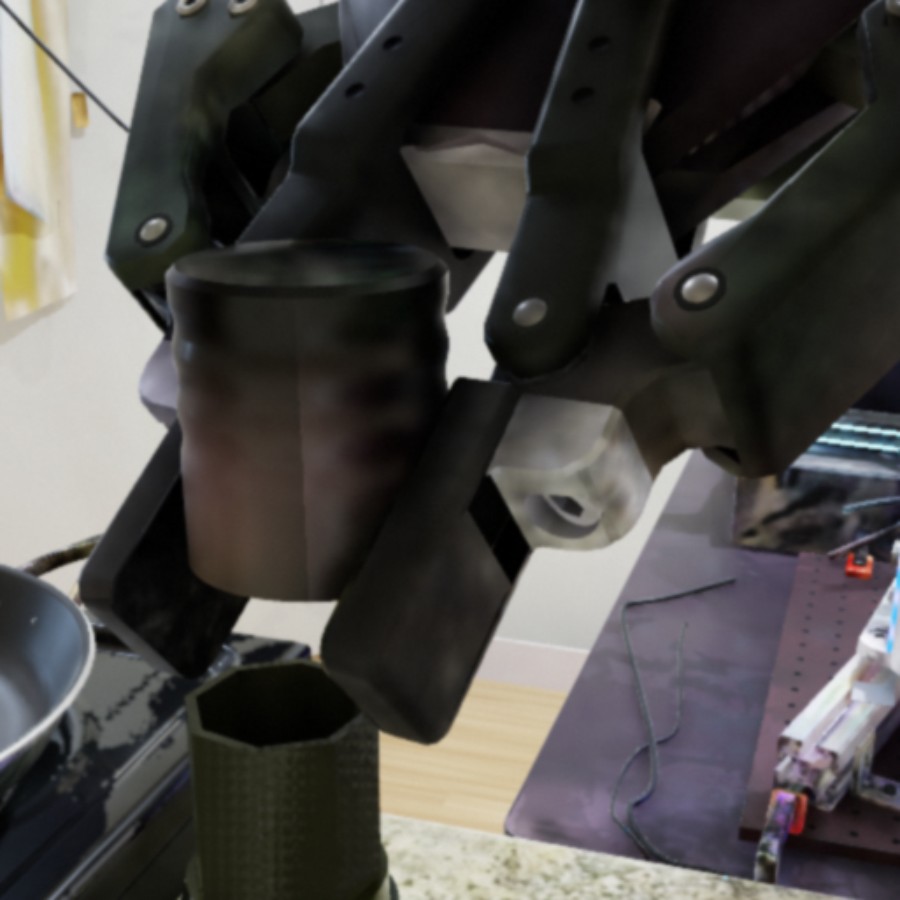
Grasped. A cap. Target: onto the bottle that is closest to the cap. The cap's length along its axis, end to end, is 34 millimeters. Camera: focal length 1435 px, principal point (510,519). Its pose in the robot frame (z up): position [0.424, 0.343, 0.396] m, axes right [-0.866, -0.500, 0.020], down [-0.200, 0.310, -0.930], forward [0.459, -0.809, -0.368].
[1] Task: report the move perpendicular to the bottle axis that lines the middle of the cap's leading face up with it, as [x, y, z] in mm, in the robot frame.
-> [10.5, -4.0, 0.0]
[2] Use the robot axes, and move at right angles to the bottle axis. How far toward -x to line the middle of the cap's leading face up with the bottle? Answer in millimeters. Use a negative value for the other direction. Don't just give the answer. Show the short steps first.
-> Move to the right ≈ -5.7 mm, along [-0.78, -0.63, 0.00]
Move further from the camera ≈ 9.7 mm, along [0.63, -0.78, 0.00]
x: -5.7 × -0.78 + 9.7 × 0.63 = 10.6 mm
Final answer: -10.6
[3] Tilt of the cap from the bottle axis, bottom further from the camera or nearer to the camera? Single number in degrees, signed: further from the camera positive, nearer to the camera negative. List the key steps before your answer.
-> Bottom at (321,549)
30 mm back along its center line: (309,298)
If it were straight, that would be at (313,299)
The difference has a component of 1.1 px further from the camera
At about 2.05 px/mm, that's 1.1 / 2.05 = 0.5 mm
Its back end leans asin(0.5 / 30) = 1° that way, so its bottom points nearer to the camera
Final answer: -1
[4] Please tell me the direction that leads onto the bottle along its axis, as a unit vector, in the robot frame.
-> [0.00, 0.00, -1.00]
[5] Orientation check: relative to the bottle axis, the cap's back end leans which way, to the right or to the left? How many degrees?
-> left, 1°
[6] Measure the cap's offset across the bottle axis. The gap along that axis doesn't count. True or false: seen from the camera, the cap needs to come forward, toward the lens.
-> False
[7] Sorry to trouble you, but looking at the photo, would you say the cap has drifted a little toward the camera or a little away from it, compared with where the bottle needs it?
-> toward
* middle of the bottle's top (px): (280,702)
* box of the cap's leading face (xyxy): [188, 505, 450, 602]
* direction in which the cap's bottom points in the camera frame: [0.00, 0.94, 0.35]
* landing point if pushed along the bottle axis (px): (327,737)
